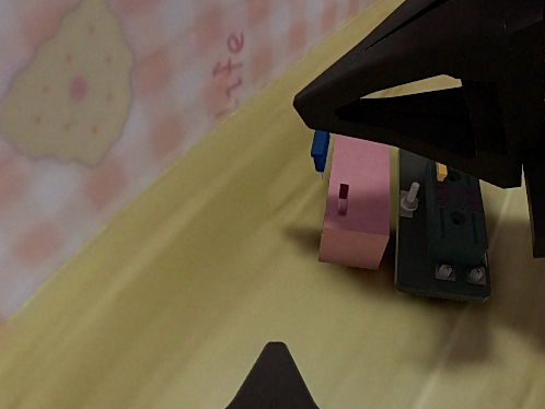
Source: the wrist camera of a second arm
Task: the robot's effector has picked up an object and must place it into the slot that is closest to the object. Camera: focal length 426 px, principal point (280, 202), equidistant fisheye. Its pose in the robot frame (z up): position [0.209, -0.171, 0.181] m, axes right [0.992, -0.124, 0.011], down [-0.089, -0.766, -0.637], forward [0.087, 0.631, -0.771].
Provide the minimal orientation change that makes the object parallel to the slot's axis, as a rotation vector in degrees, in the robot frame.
[-4, 12, 0]
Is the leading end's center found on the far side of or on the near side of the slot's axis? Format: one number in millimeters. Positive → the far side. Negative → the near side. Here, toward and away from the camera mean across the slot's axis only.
-8
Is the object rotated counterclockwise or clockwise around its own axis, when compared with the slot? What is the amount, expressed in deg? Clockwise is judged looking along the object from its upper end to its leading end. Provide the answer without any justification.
2° clockwise
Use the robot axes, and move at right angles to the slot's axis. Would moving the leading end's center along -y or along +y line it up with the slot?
+y
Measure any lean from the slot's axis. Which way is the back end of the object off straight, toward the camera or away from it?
Toward the camera, by 8°.
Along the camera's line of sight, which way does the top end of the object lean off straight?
Toward the camera
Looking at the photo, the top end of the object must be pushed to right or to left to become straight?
right
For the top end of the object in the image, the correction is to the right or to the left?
right
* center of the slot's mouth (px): (343, 199)
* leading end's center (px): (325, 165)
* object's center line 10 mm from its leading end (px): (322, 149)
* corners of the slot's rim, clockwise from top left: (340, 183), (349, 184), (346, 215), (337, 214)
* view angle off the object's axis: 39°
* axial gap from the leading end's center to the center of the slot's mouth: 27 mm
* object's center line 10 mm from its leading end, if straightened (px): (327, 147)
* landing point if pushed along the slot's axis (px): (319, 208)
